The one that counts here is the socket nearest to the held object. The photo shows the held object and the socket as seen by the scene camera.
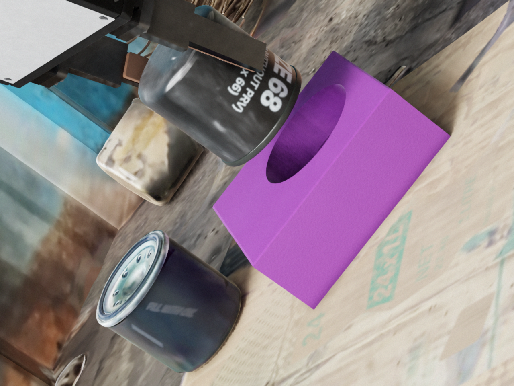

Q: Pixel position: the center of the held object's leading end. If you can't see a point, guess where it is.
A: (264, 118)
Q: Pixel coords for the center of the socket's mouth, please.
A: (305, 133)
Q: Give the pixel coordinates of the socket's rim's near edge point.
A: (322, 146)
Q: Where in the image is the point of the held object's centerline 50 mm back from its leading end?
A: (196, 68)
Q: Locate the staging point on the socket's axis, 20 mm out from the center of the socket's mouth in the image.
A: (279, 113)
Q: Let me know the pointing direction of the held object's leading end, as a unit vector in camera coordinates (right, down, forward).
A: [0.76, 0.54, 0.37]
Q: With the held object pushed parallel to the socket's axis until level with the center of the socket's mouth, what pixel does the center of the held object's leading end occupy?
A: (298, 144)
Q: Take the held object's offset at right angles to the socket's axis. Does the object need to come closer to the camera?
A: No.
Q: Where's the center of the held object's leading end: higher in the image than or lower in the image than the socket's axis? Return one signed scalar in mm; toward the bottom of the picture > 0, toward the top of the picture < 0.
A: 7.3
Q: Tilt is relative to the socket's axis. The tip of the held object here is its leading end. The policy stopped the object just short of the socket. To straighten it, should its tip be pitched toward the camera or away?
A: Its tip should be pitched toward the camera.
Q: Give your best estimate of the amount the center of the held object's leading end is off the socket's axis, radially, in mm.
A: 7.9 mm
